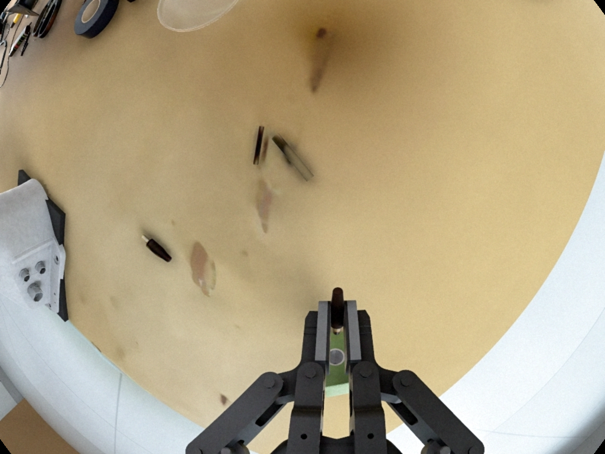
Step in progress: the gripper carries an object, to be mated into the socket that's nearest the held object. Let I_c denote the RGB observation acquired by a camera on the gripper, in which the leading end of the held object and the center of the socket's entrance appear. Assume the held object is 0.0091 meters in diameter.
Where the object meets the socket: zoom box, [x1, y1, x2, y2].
[300, 300, 400, 400]
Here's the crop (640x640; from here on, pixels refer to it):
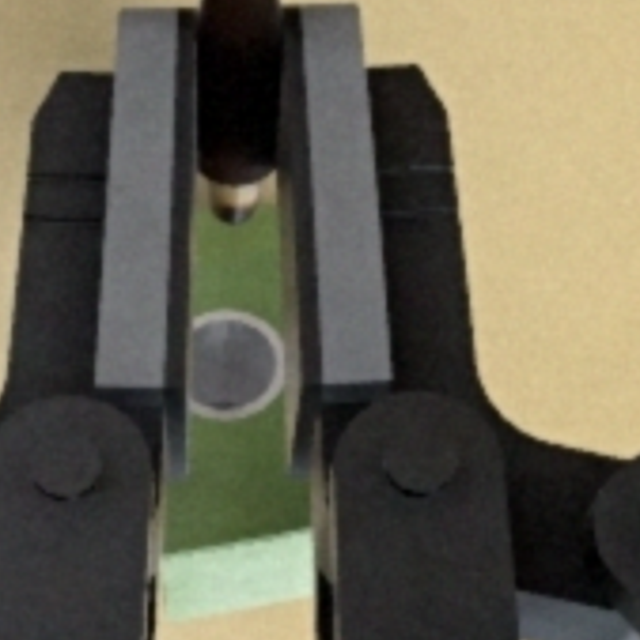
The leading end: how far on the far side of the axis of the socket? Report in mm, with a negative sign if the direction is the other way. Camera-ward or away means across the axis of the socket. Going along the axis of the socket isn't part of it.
7.9
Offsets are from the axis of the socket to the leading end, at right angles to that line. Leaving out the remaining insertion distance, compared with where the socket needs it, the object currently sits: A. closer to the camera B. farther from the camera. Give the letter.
B
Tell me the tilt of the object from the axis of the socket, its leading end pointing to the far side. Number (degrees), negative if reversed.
-0.8
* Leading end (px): (234, 203)
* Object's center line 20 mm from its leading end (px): (237, 98)
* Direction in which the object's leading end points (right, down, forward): [0.09, 0.80, 0.60]
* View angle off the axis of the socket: 23.1 degrees
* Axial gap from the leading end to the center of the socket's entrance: 24.1 mm
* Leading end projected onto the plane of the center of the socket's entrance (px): (230, 302)
